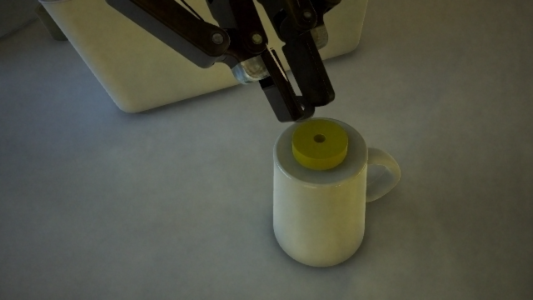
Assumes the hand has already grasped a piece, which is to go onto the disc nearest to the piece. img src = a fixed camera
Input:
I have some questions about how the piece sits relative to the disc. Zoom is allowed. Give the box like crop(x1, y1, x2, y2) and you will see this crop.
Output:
crop(210, 70, 370, 230)
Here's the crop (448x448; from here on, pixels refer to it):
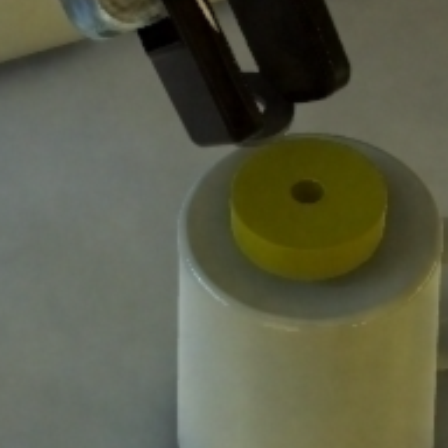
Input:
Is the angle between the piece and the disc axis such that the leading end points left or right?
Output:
Left
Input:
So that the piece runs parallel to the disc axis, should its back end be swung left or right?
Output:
Left
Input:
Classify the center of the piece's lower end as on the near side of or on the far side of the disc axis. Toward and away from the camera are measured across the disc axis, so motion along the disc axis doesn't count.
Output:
Near side
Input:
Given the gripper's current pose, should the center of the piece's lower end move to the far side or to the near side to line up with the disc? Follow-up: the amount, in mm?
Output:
Far side, 5.5 mm
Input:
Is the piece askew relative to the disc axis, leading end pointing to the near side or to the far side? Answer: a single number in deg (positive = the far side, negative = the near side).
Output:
+6
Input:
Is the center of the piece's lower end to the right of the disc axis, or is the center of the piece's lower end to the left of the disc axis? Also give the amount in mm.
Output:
Left, 12.8 mm
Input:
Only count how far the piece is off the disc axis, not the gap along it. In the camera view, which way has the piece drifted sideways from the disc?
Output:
To the left
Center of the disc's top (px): (307, 190)
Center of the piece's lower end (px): (247, 111)
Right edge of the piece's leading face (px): (294, 112)
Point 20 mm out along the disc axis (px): (308, 127)
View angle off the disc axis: 43 degrees
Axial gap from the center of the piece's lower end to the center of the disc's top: 30.2 mm
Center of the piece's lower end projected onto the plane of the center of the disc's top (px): (252, 209)
